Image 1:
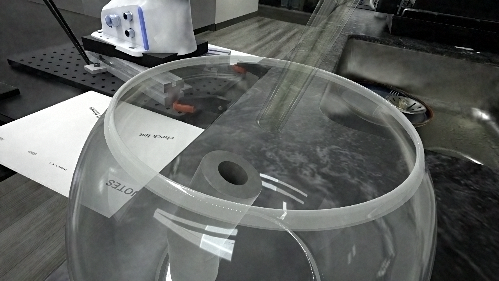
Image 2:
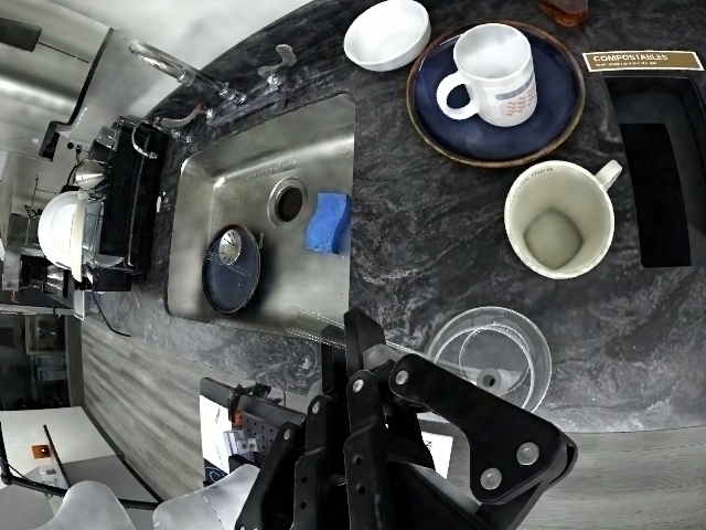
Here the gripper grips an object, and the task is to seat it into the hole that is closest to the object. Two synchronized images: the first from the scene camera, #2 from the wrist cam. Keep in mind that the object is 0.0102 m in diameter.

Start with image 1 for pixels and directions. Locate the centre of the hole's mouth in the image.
[233, 172]
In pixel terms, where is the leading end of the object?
[267, 126]
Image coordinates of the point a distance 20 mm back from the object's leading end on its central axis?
[295, 77]
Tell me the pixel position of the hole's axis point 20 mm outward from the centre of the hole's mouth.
[258, 131]
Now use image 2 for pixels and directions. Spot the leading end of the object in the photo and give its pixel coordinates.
[473, 376]
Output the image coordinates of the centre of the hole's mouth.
[488, 380]
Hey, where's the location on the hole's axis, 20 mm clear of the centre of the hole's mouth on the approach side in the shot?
[483, 378]
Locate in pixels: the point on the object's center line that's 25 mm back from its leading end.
[464, 373]
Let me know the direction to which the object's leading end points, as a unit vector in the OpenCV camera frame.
[0.62, 0.37, 0.69]
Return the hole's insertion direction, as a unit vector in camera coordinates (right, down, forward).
[0.59, 0.41, 0.69]
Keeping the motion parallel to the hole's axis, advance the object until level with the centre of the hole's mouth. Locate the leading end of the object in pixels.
[479, 378]
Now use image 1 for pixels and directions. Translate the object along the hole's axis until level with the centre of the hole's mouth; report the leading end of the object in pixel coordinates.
[244, 163]
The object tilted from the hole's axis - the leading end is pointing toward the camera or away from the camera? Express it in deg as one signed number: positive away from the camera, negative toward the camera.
-2
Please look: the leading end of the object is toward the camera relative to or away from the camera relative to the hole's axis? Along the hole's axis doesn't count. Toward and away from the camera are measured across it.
away
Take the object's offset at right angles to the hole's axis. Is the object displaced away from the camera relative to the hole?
Yes
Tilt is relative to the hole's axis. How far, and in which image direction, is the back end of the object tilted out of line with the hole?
2° to the left
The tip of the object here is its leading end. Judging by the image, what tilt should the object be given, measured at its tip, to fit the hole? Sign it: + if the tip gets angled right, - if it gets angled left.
-2°
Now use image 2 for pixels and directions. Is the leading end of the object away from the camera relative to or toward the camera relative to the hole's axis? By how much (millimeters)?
9.3 mm away
